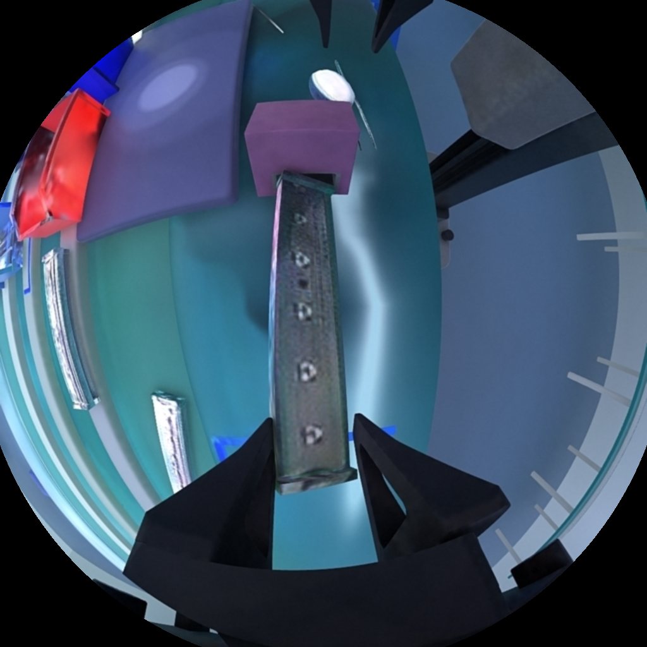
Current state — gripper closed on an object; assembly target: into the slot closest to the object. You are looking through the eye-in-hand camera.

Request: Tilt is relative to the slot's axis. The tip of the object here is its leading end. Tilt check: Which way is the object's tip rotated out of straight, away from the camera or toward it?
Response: The tip is rotated 2° away from the camera.
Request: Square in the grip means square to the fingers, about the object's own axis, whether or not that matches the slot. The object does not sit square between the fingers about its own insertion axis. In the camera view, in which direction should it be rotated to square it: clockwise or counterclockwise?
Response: Counterclockwise
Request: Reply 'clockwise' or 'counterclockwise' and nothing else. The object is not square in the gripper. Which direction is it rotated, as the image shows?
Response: clockwise
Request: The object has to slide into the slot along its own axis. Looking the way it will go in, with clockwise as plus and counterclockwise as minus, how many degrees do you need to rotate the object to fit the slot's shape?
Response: -24°
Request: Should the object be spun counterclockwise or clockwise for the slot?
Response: Counterclockwise
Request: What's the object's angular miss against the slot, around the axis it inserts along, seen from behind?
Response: 24 degrees clockwise
